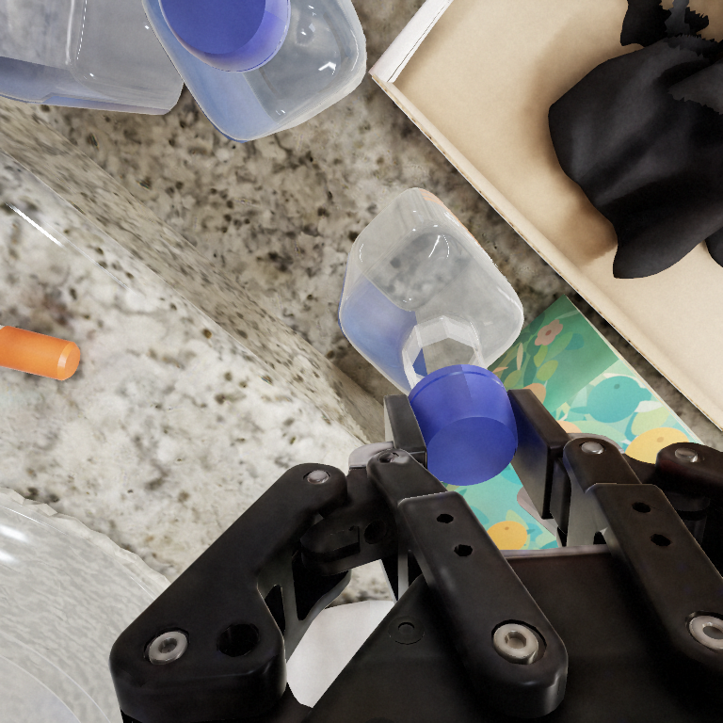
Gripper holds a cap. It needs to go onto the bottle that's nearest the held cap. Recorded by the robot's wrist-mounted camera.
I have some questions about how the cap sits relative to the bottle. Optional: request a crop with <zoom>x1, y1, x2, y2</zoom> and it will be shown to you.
<zoom>300, 240, 530, 470</zoom>
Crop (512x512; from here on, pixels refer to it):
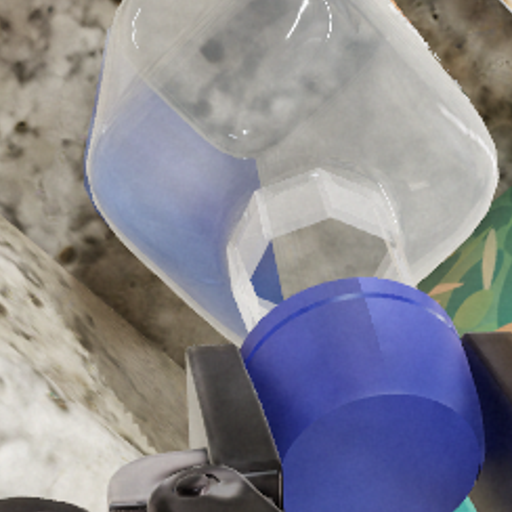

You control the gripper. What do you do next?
Tilt the cap's back end 10° toward the camera, pivoting on its leading end. Shift the cap 8.6 mm toward the camera. Then slide it straight on.

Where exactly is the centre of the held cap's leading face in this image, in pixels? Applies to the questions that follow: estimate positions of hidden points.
(344, 369)

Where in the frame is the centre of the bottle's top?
(325, 294)

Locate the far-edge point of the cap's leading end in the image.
(368, 452)

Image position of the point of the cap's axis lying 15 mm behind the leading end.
(368, 439)

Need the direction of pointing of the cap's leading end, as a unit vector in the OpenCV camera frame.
[-0.06, -0.53, 0.85]

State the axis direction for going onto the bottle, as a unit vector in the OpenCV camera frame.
[0.02, -0.39, 0.92]

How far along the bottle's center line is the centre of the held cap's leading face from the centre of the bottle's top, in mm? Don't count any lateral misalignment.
7.0 mm

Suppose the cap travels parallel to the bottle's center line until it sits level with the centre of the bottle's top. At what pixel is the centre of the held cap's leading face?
(338, 346)
